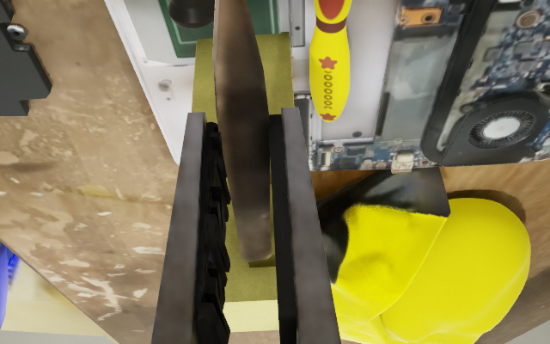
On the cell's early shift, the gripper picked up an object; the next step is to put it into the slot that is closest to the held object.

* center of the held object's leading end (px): (256,258)
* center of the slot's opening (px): (263,260)
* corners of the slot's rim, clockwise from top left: (246,255), (280,253), (281,266), (246,268)
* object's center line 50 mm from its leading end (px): (247,160)
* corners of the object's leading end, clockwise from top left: (242,257), (269,252), (270,258), (243,263)
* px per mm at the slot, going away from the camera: 2.9
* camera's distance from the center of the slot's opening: 16.3 cm
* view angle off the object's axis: 28°
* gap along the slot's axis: 1 mm
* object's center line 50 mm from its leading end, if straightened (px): (237,180)
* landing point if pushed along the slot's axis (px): (256,259)
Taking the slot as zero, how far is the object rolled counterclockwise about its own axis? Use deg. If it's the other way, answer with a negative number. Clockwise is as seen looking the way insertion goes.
9
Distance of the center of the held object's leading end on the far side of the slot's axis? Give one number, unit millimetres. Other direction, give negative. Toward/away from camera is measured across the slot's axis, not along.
1
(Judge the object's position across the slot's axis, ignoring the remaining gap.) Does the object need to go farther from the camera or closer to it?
Closer to the camera, by 1 mm.
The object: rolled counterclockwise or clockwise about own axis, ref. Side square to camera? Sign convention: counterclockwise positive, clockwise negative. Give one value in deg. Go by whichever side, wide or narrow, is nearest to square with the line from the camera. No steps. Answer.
4
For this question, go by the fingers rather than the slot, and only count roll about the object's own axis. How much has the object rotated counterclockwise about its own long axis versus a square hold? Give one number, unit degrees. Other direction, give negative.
8
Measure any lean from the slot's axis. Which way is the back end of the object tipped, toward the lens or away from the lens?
Away from the lens
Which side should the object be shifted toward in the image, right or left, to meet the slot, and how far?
Right, 2 mm
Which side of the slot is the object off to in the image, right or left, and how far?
Left, 2 mm
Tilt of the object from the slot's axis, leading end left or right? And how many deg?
left, 4°
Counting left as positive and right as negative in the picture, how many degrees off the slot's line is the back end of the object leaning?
-4°
